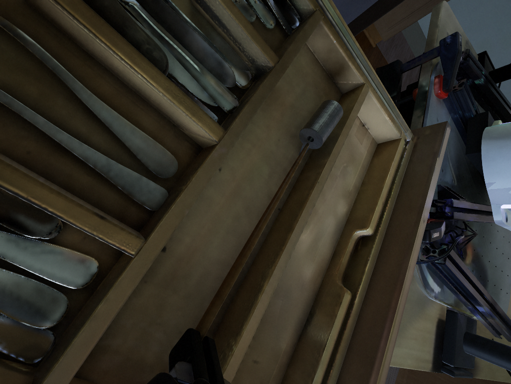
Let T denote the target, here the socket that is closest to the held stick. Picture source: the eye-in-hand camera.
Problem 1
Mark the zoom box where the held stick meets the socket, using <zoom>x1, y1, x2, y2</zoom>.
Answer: <zoom>260, 90, 360, 190</zoom>
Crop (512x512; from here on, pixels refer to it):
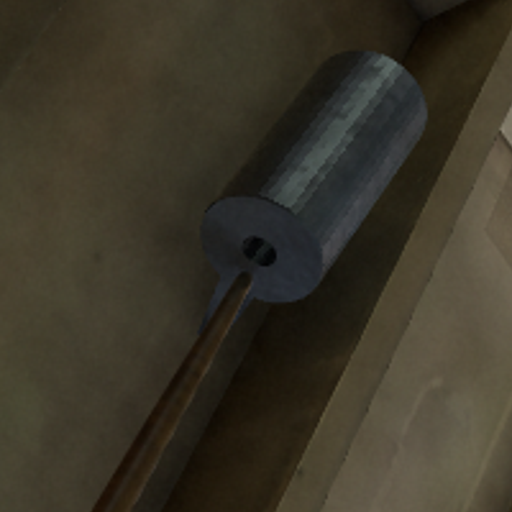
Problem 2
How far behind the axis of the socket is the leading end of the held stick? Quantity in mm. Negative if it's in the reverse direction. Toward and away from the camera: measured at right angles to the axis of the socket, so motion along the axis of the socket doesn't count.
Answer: 3.7
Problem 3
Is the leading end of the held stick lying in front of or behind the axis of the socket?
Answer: Behind
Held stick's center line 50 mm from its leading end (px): (137, 467)
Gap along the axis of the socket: 3.3 mm
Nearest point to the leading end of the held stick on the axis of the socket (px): (251, 262)
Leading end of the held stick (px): (246, 275)
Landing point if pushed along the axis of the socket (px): (254, 264)
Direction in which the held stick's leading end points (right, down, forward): [0.48, -0.77, 0.42]
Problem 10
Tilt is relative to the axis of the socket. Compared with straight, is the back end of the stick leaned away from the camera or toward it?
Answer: Toward the camera
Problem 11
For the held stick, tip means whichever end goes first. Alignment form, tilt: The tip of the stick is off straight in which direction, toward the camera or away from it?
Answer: The tip is off straight by 2° away from the camera.
